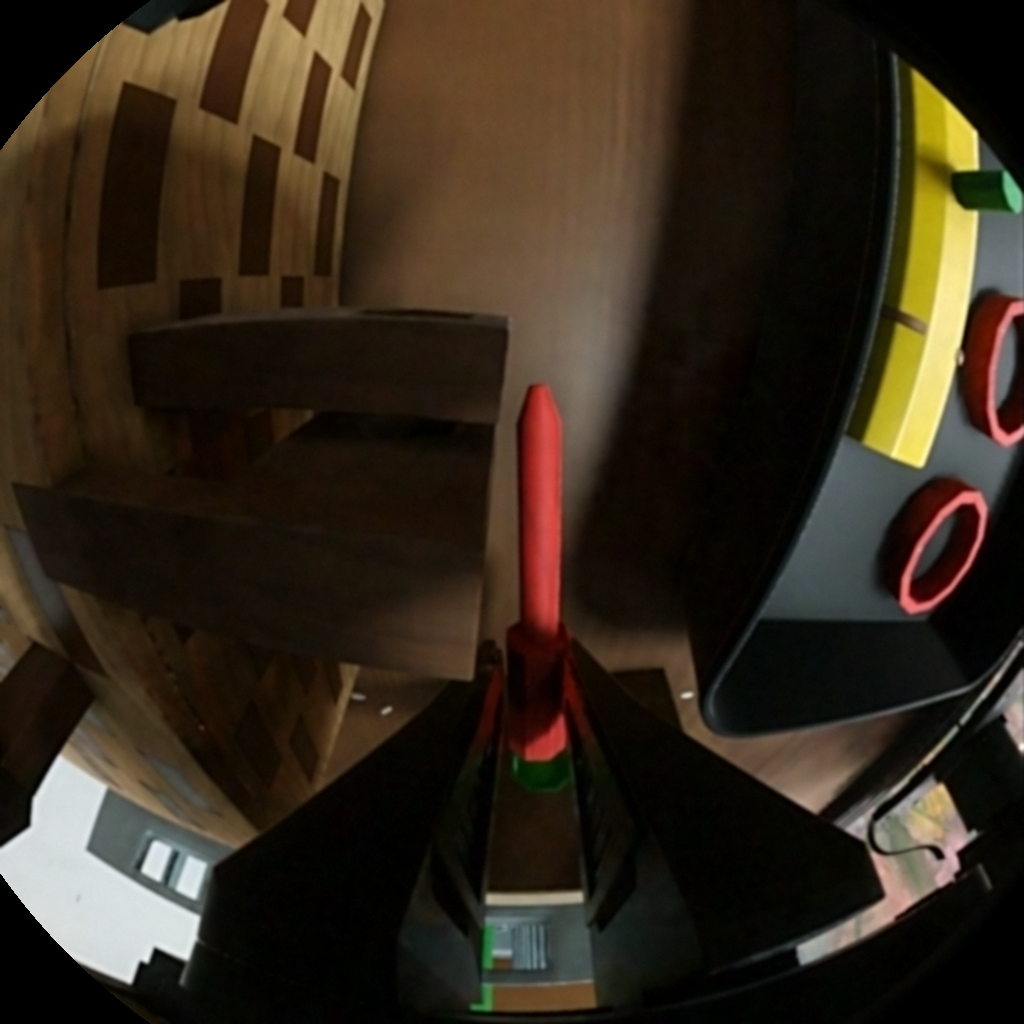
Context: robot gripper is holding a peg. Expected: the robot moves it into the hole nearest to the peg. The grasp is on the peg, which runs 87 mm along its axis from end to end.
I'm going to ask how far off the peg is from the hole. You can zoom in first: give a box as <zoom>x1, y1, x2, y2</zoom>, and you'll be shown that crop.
<zoom>390, 570, 660, 840</zoom>
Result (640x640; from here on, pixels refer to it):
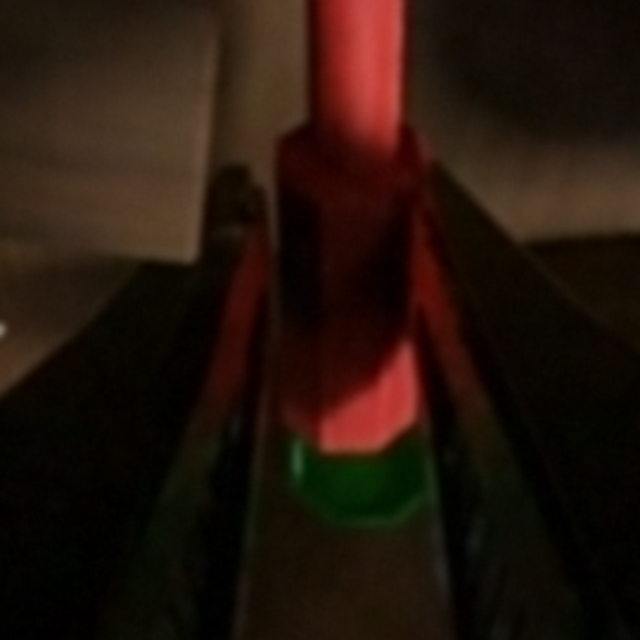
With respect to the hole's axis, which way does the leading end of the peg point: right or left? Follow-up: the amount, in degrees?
0°
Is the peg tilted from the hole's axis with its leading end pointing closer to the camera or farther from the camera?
closer
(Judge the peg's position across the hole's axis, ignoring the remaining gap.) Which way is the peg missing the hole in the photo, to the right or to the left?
It's missing it to the left.
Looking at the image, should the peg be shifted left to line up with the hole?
No
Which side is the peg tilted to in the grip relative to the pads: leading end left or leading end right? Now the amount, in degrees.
left, 1°
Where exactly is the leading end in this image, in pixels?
x=347, y=406
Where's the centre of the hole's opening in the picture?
x=363, y=459
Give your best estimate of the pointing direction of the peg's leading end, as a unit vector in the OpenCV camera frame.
[0.02, 0.95, 0.32]
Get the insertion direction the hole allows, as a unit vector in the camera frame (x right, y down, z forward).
[0.03, 0.88, 0.48]
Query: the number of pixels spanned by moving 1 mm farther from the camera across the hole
7.0
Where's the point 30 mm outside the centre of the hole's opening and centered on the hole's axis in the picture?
x=371, y=320
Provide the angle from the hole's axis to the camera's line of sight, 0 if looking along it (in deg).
28°
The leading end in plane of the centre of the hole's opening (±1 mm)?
no
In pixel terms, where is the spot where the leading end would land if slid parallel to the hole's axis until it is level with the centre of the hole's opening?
x=346, y=460
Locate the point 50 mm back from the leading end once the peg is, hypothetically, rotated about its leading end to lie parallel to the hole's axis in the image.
x=353, y=69
